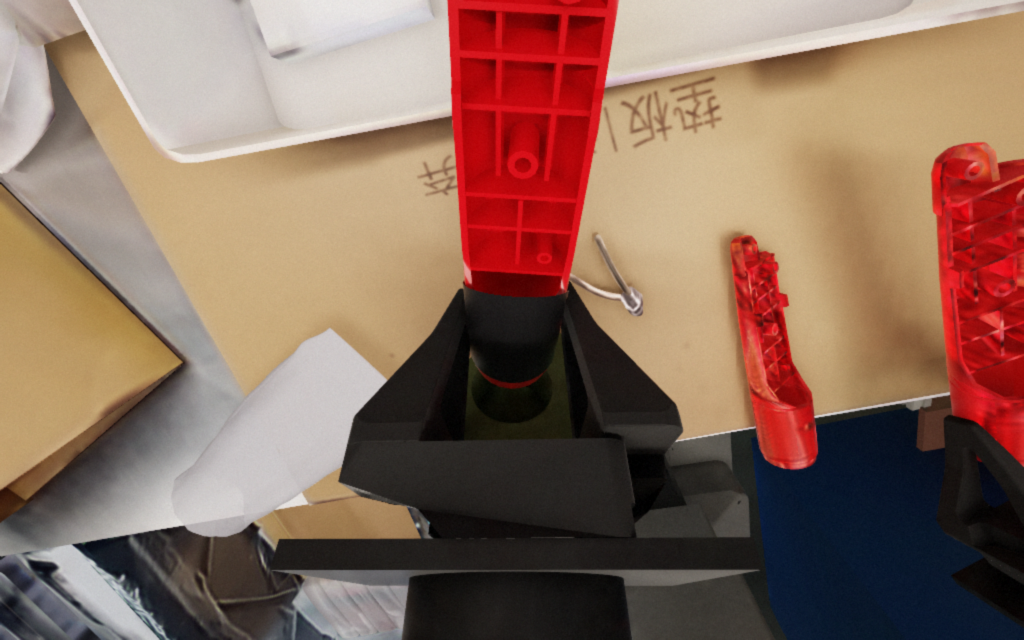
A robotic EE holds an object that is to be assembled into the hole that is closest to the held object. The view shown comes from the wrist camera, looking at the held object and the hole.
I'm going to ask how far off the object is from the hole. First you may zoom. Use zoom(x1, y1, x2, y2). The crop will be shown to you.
zoom(250, 0, 780, 530)
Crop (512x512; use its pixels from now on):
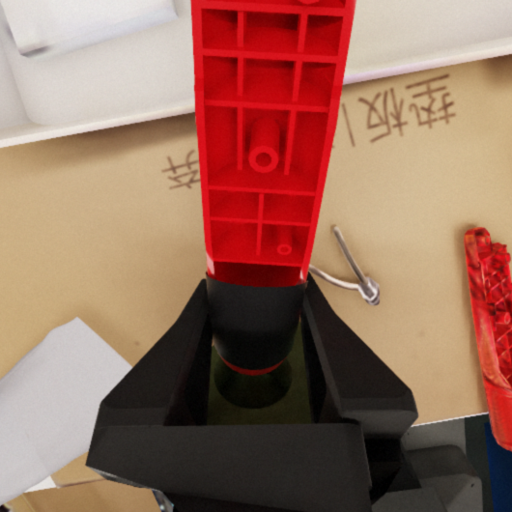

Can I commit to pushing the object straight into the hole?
No. Swing the object's back end 7° to the far side, pivoting on its leading end. Move the object 6.4 mm to the near side. Then guide it straight in.

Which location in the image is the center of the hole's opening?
(253, 373)

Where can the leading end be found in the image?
(252, 343)

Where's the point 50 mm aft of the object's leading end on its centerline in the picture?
(256, 277)

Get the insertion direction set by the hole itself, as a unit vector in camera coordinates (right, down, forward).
[-0.01, 0.68, 0.73]

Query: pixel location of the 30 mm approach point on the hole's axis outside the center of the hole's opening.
(253, 336)

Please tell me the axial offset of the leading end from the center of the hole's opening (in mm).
16.6 mm

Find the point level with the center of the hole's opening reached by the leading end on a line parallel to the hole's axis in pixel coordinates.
(252, 363)

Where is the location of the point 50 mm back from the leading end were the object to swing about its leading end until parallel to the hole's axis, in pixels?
(253, 267)
